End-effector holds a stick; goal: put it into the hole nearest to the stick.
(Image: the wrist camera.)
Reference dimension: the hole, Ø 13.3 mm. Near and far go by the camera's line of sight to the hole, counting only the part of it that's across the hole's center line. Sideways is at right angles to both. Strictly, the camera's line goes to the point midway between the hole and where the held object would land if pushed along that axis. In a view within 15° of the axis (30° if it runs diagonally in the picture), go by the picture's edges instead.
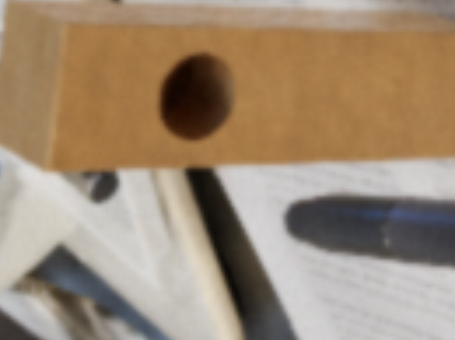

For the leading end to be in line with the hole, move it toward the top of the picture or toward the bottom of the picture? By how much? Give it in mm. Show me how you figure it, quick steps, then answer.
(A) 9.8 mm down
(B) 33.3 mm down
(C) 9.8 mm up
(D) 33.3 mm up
Leading end at (293, 219), hole at (198, 97)
Gap along the axis ≈ 29.8 mm
Pushed straight in, it lands at (179, 161)
Its miss has a component of 66.2 px toward the bottom of the picture
Scale that way ≈ 6.77 px/mm
Offset = 66.2 / 6.77 = 9.8 mm
Answer: C
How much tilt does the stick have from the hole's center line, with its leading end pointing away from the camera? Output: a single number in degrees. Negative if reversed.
0
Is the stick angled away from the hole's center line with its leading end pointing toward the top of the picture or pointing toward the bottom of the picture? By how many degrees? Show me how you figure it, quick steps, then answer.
Leading end at (293, 219)
20 mm back along its center line: (398, 228)
If it were straight, that would be at (384, 264)
The difference has a component of 38.6 px toward the top of the picture
At about 8.02 px/mm, that's 38.6 / 8.02 = 4.8 mm
Its rear end leans asin(4.8 / 20) = 14° that way, so its leading end points toward the bottom of the picture
Answer: 14° down
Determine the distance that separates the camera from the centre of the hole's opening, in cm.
25.3 cm
